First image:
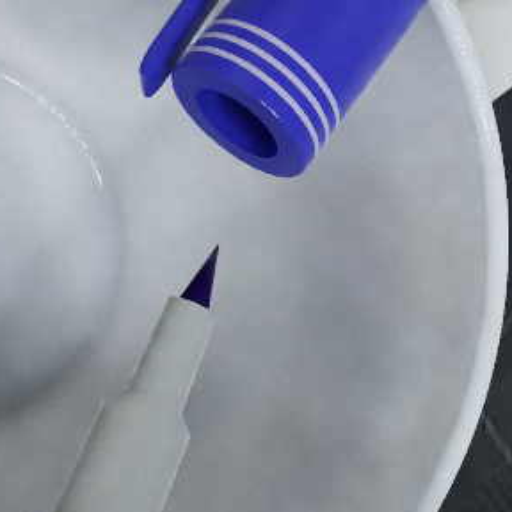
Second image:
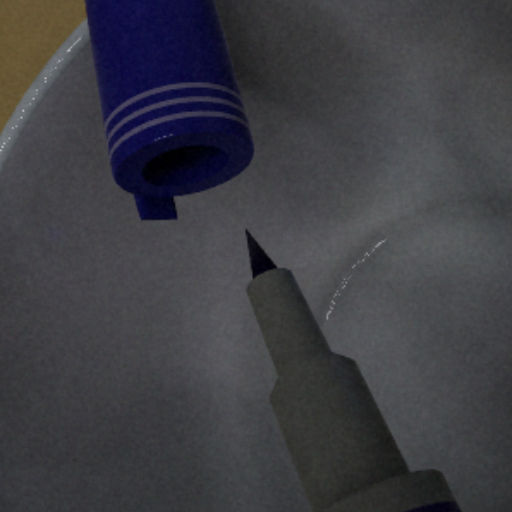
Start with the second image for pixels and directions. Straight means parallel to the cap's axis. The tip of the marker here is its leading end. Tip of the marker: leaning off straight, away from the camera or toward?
Away
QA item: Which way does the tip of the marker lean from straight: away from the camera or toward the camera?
The tip leans 12° away from the camera.
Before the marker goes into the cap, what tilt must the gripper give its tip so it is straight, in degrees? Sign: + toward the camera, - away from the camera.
+12°
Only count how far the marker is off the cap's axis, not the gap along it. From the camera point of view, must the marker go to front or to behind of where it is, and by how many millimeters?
To behind, 3.8 mm
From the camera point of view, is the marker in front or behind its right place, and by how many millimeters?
In front, 3.8 mm
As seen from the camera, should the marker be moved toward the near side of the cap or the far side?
far
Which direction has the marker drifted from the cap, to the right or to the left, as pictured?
It has drifted to the right.
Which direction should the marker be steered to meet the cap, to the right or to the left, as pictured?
It should be steered to the left.
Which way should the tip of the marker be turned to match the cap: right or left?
Right
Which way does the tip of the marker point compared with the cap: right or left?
Left
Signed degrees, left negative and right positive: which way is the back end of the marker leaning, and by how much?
+8°
